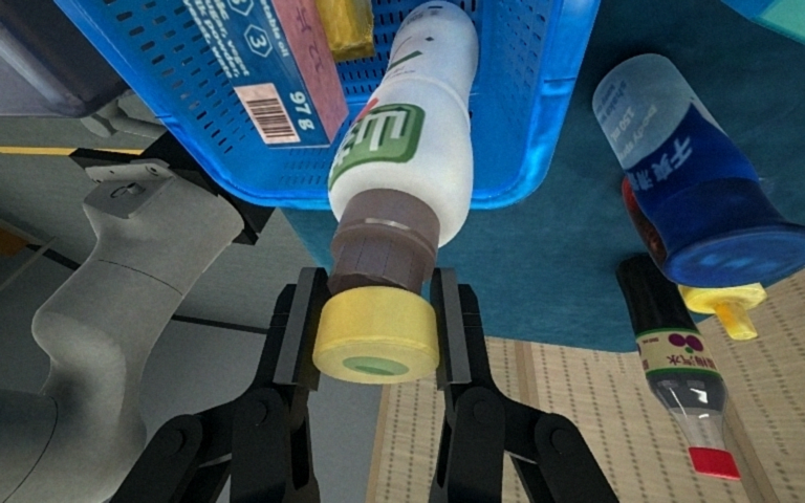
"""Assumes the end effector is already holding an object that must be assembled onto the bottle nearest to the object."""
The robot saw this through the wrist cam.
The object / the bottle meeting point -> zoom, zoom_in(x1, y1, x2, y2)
zoom_in(280, 170, 500, 390)
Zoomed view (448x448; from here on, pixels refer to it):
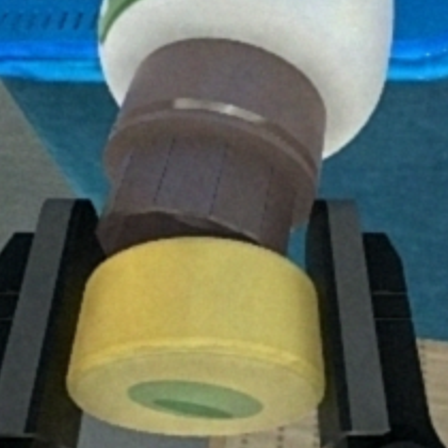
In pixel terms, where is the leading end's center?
(202, 296)
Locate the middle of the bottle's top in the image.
(190, 257)
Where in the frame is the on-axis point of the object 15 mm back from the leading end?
(198, 382)
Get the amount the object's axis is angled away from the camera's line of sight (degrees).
62.3°
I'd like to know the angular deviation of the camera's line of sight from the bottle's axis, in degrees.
66.2°
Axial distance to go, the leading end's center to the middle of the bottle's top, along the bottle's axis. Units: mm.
5.4 mm
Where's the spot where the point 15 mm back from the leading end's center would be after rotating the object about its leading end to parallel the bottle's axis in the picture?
(182, 384)
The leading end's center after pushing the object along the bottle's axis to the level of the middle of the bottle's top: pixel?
(209, 269)
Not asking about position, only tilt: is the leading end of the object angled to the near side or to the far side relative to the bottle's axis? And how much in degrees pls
Far side, 7.9°
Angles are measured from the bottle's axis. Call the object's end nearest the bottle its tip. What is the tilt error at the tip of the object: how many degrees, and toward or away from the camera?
7.9° away from the camera
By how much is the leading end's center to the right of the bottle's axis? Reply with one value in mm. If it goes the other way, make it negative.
3.8
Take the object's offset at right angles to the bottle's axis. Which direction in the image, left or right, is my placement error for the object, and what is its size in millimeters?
Right, 3.8 mm
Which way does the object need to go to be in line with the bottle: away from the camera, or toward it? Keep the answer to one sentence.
It needs to go toward the camera.
